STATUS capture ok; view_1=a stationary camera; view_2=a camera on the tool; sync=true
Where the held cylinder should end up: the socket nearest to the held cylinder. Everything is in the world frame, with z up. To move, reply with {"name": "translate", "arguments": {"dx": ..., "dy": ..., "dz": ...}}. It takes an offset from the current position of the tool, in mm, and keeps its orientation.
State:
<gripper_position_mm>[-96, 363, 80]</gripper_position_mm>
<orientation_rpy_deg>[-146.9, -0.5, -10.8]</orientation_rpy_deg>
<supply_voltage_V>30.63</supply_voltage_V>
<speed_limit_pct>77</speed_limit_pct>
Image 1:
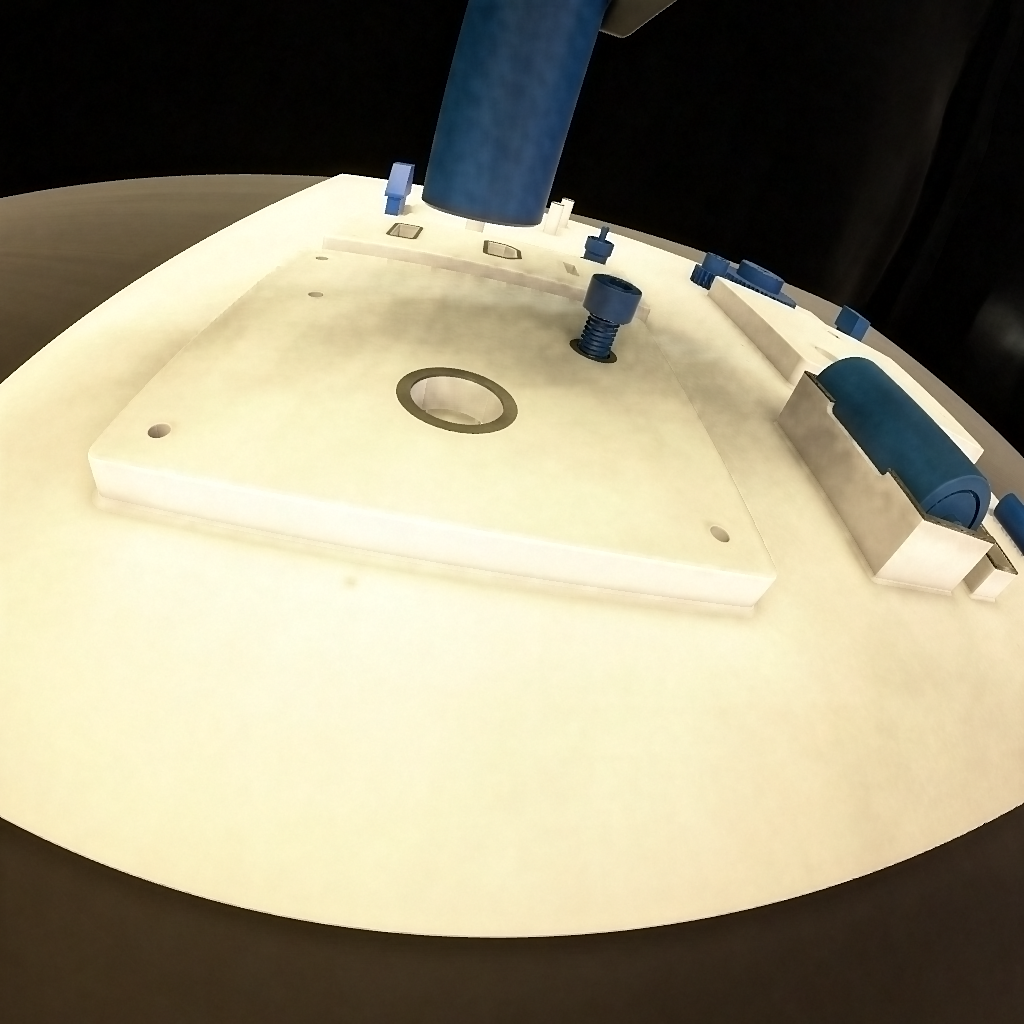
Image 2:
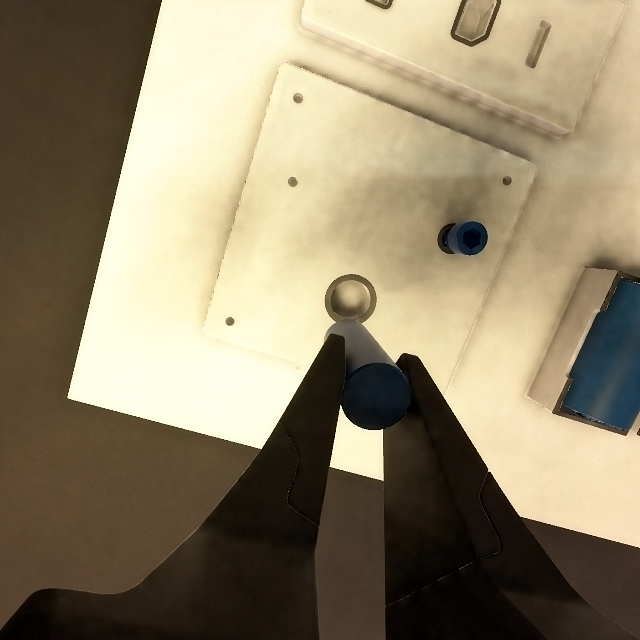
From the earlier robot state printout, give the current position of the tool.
[-96, 363, 80]

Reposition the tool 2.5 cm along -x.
{"name": "translate", "arguments": {"dx": -25, "dy": 0, "dz": 0}}

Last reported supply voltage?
30.63 V
